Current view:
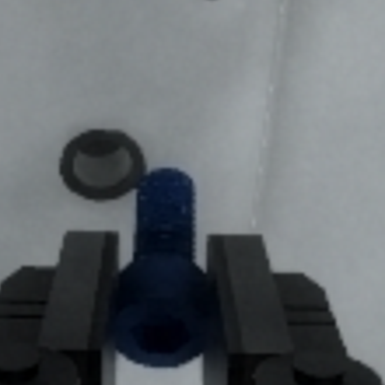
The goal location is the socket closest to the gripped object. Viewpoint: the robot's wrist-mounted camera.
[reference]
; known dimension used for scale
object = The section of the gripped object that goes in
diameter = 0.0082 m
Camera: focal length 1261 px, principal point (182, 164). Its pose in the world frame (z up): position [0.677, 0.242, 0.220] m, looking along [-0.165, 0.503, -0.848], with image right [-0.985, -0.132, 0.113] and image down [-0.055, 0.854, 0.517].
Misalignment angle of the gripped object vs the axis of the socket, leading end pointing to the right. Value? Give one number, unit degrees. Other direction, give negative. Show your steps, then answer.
Leading end at (165, 187)
20 mm back along its center line: (161, 286)
If it were straight, that would be at (181, 270)
The difference has a component of 21.9 px to the left
At about 7.77 px/mm, that's 21.9 / 7.77 = 2.8 mm
Its rear end leans asin(2.8 / 20) = 8° that way, so its leading end points to the right
Answer: 8
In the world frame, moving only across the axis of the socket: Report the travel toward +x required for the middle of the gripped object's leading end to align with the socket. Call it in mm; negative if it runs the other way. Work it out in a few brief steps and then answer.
Move to the right ≈ -8.6 mm, along [-0.97, -0.24, 0.00]
Move away from the viewer ≈ 1.7 mm, along [-0.24, 0.97, 0.00]
x: -8.6 × -0.97 + 1.7 × -0.24 = 7.9 mm
Answer: 7.9
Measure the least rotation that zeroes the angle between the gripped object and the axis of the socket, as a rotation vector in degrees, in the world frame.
[8, -6, 0]
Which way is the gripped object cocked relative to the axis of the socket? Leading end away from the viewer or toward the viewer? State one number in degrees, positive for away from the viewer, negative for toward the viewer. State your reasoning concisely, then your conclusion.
If it were straight, the gripped object would be seen about 33° from end-on
It's seen about 40° from end-on
Its rear end leans 40 - 33 = 7° away from the viewer, so its leading end points toward the viewer
Answer: -7
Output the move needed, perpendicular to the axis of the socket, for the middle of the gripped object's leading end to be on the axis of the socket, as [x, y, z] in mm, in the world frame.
[8.0, 3.7, 0.0]
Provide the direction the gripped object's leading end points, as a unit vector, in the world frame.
[-0.11, -0.14, -0.98]
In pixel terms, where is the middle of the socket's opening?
(102, 165)
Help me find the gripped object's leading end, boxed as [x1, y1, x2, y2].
[137, 165, 194, 209]
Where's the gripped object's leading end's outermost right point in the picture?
(194, 185)
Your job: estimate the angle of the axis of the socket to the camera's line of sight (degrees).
31
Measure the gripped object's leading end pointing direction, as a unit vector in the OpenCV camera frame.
[0.02, -0.62, 0.78]
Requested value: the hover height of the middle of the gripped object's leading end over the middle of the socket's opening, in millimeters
11.3
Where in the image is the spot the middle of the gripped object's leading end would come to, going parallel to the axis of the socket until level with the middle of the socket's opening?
(158, 147)
